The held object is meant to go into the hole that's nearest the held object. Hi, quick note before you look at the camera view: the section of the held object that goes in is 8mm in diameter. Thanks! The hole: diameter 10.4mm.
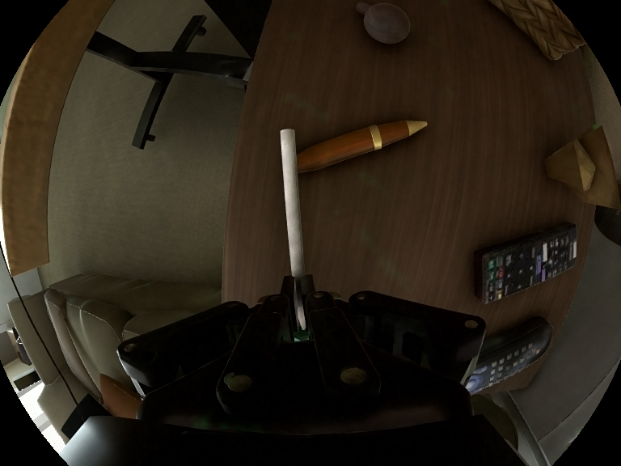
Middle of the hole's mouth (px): (303, 332)
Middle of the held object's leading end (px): (303, 329)
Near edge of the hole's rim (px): (303, 336)
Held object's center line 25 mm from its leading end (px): (300, 296)
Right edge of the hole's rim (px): (311, 331)
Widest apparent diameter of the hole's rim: 16 px
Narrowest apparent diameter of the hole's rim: 8 px
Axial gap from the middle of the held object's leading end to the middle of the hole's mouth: 1 mm
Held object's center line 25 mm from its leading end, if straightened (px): (300, 296)
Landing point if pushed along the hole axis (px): (303, 330)
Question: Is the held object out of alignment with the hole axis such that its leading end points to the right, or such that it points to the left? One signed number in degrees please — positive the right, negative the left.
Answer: 0
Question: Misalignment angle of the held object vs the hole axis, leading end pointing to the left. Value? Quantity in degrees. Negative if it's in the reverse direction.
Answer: 0
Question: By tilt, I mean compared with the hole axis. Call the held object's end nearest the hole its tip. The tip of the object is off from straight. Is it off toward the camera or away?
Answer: toward
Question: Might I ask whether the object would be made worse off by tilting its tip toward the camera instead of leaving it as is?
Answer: Yes
